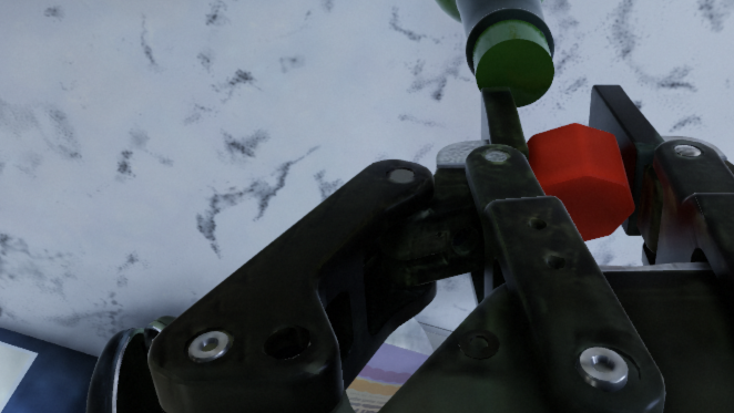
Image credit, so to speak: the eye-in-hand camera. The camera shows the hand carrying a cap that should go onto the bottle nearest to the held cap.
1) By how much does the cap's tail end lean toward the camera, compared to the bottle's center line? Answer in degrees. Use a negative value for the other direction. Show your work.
Leading end at (567, 161)
10 mm back along its center line: (575, 196)
If it were straight, that would be at (575, 189)
The difference has a component of 6.5 px away from the camera
At about 3.61 px/mm, that's 6.5 / 3.61 = 1.8 mm
Its tail end leans asin(1.8 / 10) = 10° that way, so its leading end points toward the camera
Answer: -10

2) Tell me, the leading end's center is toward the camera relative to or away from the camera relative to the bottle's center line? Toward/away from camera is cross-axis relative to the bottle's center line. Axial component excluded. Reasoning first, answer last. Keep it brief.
Leading end at (567, 161), bottle at (515, 74)
Gap along the axis ≈ 26.9 mm
Pushed straight on, it lands at (548, 100)
Its miss has a component of 34.2 px away from the camera
Scale that way ≈ 3.32 px/mm
Offset = 34.2 / 3.32 = 10.3 mm
Answer: away

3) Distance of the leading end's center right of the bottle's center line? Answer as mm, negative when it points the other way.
6.5

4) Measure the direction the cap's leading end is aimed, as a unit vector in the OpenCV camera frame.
[0.00, -0.67, 0.74]

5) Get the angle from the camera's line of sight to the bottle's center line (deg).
29°
